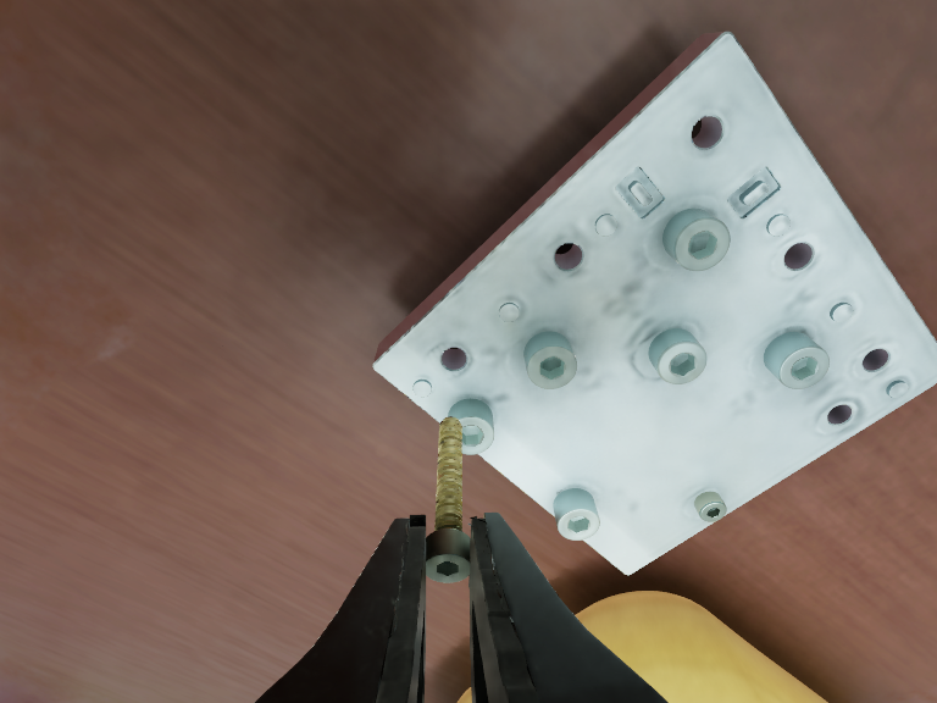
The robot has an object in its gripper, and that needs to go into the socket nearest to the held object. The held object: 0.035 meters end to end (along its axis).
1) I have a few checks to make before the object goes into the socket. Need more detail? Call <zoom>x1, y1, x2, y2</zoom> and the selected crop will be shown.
<zoom>310, 260, 590, 540</zoom>
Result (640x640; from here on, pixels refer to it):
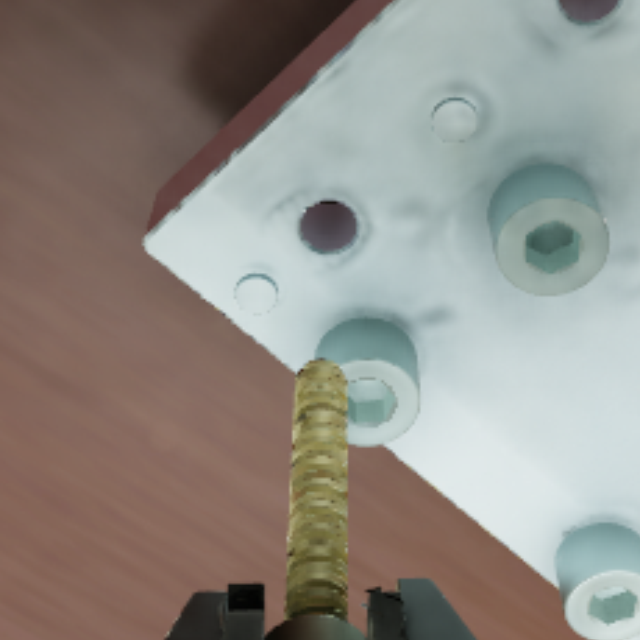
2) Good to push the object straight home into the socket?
Not yet. Tilt the object's back end 8° to the near side, pivoting on its leading end. Then push it straight in.
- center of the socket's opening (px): (328, 227)
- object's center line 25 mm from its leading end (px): (317, 592)
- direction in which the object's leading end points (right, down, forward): [-0.01, -0.58, 0.81]
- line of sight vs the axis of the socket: 28°
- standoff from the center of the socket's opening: 29.0 mm
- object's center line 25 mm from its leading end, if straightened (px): (316, 560)
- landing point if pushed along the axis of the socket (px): (325, 225)
